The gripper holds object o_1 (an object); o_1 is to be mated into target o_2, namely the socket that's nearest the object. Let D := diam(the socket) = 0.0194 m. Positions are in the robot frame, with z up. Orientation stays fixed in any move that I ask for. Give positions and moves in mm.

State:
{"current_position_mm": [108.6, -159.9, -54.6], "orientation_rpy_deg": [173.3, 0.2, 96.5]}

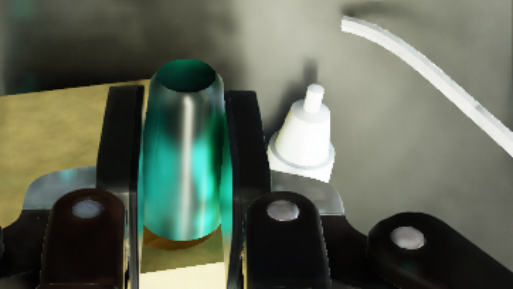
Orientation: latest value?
[173.3, 0.2, 96.5]
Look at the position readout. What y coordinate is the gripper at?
-159.9
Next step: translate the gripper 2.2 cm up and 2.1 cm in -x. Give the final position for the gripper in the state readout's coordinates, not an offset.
[87.6, -159.9, -32.6]
